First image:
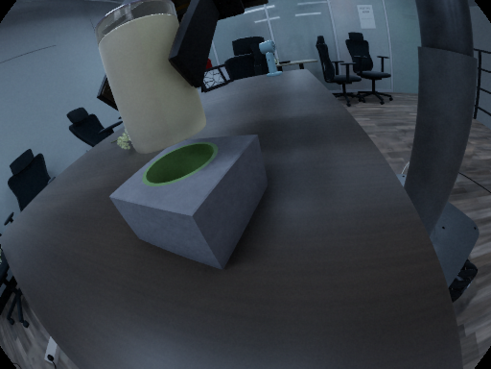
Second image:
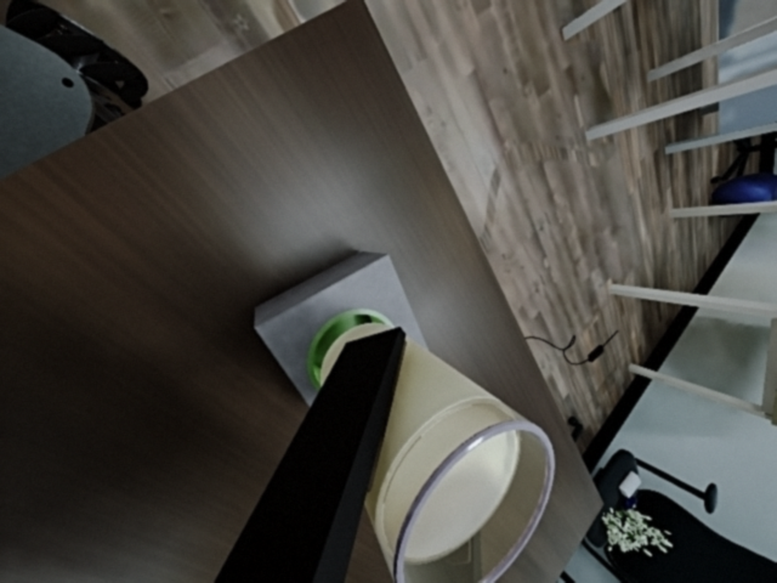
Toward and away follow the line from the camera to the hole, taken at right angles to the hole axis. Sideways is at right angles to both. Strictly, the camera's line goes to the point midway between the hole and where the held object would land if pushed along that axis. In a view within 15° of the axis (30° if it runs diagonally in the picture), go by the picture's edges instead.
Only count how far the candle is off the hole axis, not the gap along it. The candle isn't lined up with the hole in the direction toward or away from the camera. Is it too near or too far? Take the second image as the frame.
Too near
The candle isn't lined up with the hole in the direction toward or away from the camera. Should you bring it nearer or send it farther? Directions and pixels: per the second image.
Farther
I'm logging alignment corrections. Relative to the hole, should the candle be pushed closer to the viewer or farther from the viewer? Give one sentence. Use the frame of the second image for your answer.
It should be pushed farther from the viewer.
